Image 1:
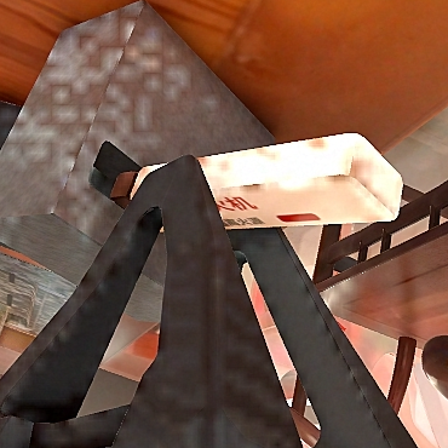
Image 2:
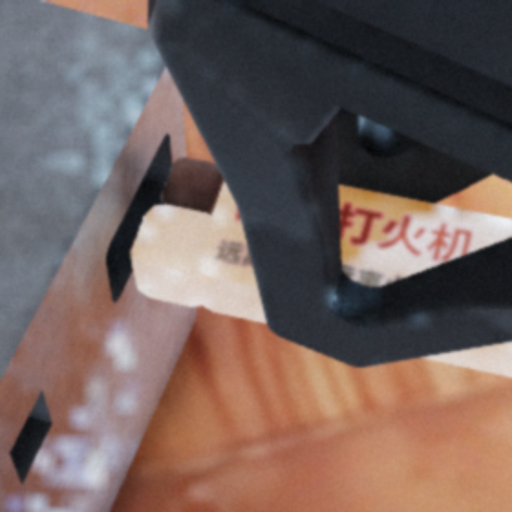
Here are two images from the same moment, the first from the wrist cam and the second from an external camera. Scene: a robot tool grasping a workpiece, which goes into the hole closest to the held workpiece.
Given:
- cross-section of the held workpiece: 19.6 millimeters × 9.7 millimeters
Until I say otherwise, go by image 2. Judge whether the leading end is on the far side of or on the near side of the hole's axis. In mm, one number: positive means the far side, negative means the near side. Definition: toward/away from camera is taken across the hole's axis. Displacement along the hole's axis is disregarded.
-6
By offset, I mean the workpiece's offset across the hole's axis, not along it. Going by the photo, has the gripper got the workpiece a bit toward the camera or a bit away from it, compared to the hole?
A bit toward the camera, 6 mm.
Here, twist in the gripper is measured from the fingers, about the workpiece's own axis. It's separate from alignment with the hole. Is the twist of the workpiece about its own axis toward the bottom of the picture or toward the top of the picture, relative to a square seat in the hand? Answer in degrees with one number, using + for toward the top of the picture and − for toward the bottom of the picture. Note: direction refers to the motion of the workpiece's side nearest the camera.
-1.4
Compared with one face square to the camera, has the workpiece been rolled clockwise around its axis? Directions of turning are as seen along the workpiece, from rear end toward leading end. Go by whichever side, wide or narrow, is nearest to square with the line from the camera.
Yes
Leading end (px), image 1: [135, 202]
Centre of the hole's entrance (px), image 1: [125, 182]
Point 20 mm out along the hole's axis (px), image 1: [179, 175]
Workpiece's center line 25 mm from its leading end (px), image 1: [201, 195]
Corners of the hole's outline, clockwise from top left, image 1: [104, 137], [160, 182], [145, 225], [86, 182]
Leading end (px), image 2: [149, 222]
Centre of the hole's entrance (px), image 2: [141, 218]
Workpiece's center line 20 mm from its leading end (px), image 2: [288, 251]
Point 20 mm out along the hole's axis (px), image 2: [272, 257]
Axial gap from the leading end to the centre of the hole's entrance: 3 mm
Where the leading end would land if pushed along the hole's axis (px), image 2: [129, 216]
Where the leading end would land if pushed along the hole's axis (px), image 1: [128, 203]
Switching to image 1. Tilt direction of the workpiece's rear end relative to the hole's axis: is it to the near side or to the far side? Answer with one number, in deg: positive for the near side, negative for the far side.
4.5
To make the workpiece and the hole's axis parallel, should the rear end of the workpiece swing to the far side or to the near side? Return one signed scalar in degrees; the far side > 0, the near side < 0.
4.5
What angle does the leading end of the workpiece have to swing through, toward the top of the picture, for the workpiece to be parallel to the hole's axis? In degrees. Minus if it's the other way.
0.6
